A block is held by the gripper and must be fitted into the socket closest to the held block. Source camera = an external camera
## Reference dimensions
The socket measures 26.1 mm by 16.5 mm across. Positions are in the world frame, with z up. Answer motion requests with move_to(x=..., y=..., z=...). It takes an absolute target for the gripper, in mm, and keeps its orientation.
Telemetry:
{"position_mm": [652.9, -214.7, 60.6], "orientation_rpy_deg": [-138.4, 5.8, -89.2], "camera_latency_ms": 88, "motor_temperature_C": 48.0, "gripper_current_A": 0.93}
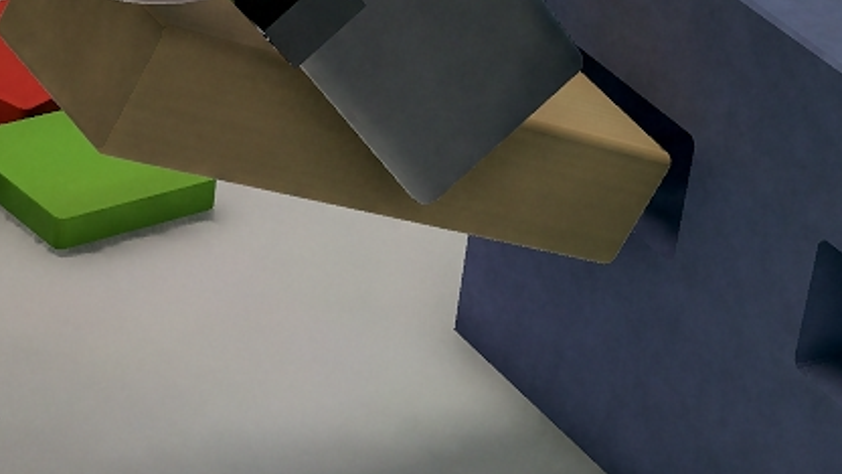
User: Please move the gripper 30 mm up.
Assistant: move_to(x=652.9, y=-214.7, z=90.6)
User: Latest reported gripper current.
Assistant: 0.93 A
